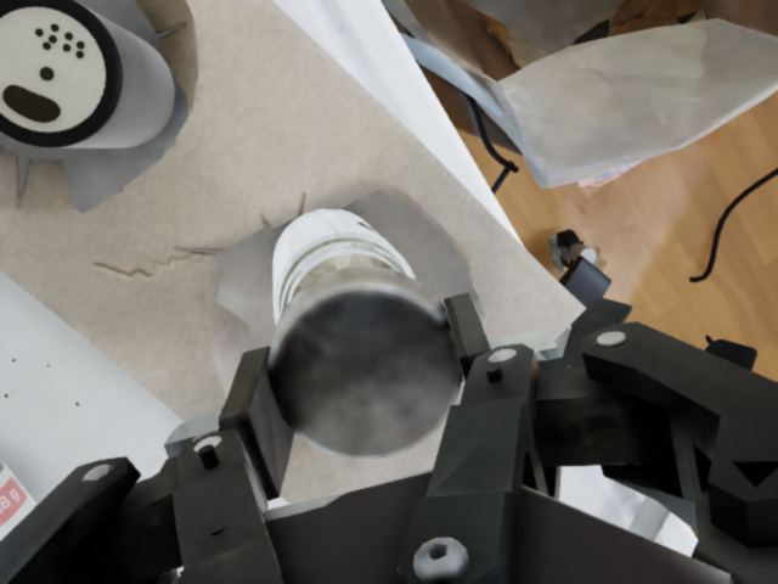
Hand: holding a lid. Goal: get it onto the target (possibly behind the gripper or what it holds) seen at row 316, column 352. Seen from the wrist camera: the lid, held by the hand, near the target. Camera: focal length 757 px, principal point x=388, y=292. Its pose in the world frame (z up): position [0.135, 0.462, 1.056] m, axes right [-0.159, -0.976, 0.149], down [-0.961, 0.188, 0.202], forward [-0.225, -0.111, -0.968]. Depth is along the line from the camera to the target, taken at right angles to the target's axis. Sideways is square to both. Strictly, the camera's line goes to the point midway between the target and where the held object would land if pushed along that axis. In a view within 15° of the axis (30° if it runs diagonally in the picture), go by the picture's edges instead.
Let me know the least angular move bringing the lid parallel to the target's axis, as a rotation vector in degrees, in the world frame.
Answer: [8, 6, 0]
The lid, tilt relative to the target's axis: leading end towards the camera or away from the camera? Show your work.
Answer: Leading end at x=365, y=353
10 mm back along its center line: x=365, y=370
If it were straight, that would be at x=370, y=365
The difference has a component of 3.2 px away from the camera
At about 4.13 px/mm, that's 3.2 / 4.13 = 0.8 mm
Its back end leans asin(0.8 / 10) = 5° that way, so its leading end points towards the camera
Final answer: towards
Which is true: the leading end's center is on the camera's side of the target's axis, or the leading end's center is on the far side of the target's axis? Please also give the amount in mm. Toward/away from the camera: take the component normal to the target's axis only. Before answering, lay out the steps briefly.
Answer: Leading end at x=365, y=353, target at x=352, y=316
Gap along the axis ≈ 26.0 mm
Pushed straight on, it lands at x=354, y=326
Its miss has a component of 9.7 px away from the camera
Scale that way ≈ 3.5 px/mm
Offset = 9.7 / 3.5 = 2.8 mm
Final answer: far side, 2.8 mm
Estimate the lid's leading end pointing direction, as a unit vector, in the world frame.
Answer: [0.11, -0.13, -0.99]
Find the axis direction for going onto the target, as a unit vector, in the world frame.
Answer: [0.00, 0.00, -1.00]
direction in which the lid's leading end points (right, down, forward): [-0.04, -0.33, 0.94]
